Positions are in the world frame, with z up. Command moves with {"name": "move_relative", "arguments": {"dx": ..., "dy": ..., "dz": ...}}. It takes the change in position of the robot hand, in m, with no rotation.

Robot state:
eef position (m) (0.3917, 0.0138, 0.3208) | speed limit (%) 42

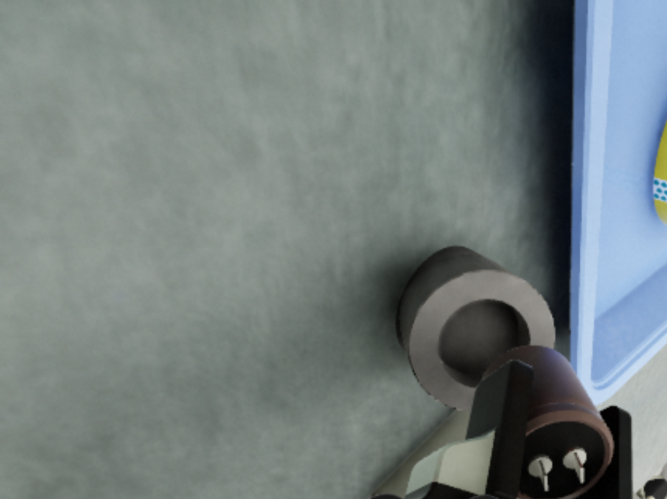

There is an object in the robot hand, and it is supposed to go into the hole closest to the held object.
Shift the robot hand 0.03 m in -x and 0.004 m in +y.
{"name": "move_relative", "arguments": {"dx": -0.0300, "dy": 0.0040, "dz": 0.0000}}
